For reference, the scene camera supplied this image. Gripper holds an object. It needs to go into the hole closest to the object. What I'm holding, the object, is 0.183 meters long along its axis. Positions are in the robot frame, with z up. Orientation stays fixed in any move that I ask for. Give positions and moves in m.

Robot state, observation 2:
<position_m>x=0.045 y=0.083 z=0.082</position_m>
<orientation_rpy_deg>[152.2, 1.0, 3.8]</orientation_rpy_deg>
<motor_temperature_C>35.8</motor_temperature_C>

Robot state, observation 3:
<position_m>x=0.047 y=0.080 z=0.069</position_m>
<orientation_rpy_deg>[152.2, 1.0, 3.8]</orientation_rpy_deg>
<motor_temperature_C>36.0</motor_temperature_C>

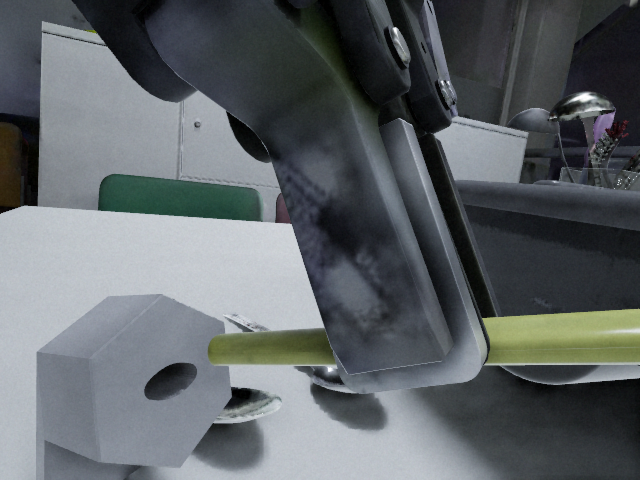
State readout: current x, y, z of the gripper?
x=0.047 y=0.080 z=0.069
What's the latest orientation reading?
[152.2, 1.0, 3.8]
